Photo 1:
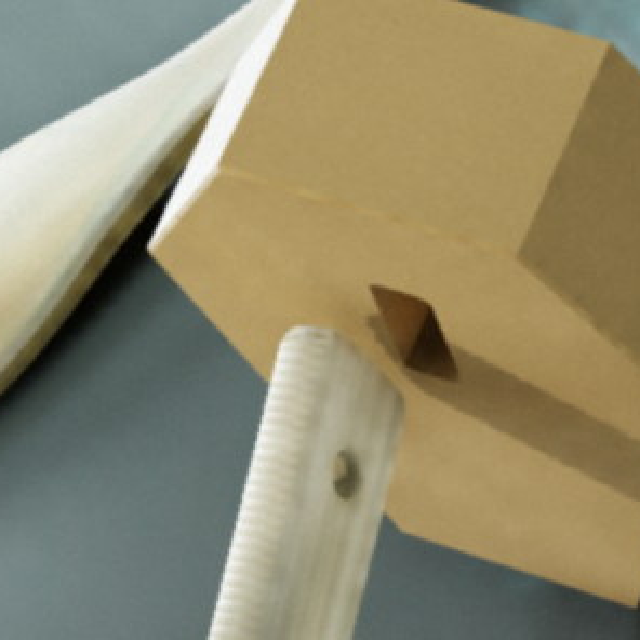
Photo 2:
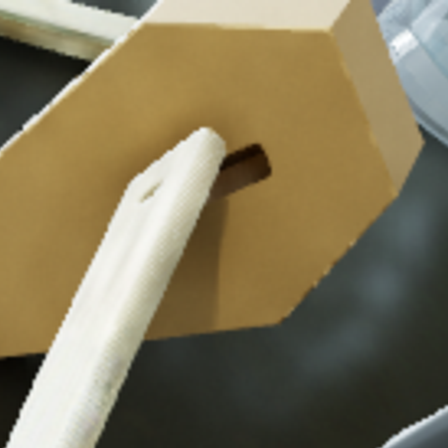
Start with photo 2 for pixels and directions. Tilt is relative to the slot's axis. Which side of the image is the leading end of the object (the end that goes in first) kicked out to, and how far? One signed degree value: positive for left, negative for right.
4°
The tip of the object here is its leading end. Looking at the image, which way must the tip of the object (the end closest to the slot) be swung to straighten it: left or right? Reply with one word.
right
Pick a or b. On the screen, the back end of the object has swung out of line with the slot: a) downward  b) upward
a
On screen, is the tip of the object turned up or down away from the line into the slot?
up
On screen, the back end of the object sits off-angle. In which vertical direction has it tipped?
Down
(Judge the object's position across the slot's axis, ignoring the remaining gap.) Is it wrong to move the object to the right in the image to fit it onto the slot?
No
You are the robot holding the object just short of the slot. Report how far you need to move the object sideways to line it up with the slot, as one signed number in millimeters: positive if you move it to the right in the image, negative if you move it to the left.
+8.2 mm
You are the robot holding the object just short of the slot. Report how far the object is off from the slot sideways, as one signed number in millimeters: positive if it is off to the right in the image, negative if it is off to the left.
-8.2 mm
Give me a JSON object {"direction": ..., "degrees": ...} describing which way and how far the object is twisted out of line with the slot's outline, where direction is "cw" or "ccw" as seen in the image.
{"direction": "ccw", "degrees": 13}
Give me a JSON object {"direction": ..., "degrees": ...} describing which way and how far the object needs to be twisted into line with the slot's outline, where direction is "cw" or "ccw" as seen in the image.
{"direction": "cw", "degrees": 13}
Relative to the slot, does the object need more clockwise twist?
Yes.
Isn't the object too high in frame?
Yes
